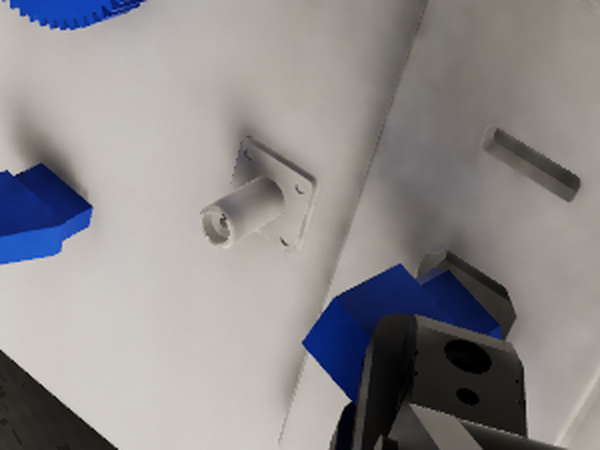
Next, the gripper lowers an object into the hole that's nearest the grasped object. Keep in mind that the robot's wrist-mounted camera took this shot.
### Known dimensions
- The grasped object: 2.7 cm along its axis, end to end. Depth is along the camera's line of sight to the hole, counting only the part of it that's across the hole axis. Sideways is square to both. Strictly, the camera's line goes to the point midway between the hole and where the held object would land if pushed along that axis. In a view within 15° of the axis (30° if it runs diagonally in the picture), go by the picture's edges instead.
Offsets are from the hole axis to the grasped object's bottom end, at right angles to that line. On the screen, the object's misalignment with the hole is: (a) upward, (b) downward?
(b) downward
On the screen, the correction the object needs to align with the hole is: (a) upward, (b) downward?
(a) upward
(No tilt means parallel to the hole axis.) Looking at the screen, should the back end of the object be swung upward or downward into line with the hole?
downward
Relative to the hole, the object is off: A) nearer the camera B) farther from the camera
B
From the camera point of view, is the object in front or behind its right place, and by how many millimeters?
Behind, 2.1 mm
